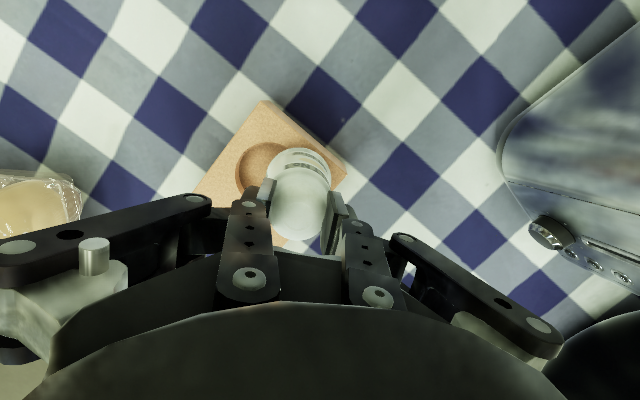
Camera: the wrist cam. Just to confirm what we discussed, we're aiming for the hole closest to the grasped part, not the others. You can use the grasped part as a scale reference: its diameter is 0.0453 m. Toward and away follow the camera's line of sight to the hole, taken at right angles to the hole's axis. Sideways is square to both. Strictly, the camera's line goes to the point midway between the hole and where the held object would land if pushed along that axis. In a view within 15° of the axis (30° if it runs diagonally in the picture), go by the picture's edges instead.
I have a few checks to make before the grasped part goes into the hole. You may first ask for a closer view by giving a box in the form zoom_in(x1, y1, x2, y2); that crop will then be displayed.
zoom_in(180, 40, 420, 280)
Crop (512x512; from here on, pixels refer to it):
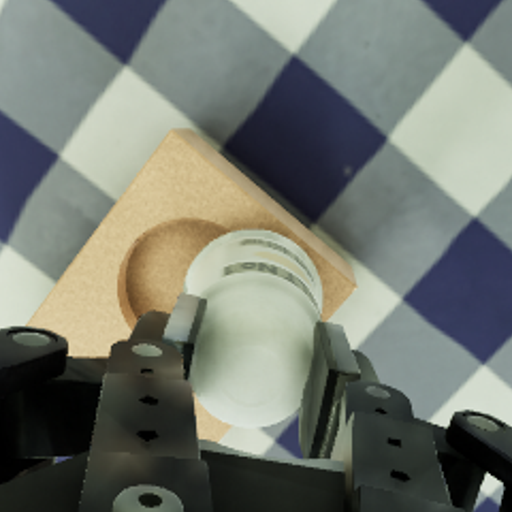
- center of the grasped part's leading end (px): [253, 298]
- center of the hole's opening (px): [192, 293]
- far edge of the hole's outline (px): [161, 356]
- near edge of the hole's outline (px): [225, 227]
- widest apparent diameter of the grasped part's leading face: 139 px
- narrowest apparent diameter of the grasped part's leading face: 133 px
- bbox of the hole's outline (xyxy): [117, 218, 267, 364]
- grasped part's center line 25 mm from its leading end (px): [252, 319]
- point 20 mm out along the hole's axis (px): [181, 310]
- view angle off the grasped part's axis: 14 deg
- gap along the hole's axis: 2.6 mm
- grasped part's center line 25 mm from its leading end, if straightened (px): [246, 319]
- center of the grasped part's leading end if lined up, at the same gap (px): [190, 295]
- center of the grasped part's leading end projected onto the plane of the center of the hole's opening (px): [253, 296]
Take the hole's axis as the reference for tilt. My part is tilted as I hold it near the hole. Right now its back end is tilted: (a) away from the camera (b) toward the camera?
b
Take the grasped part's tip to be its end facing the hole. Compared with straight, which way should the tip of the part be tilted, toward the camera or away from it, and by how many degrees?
Toward the camera, 2°
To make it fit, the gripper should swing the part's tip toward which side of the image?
Right
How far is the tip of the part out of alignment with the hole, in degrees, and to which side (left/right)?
4 degrees, left
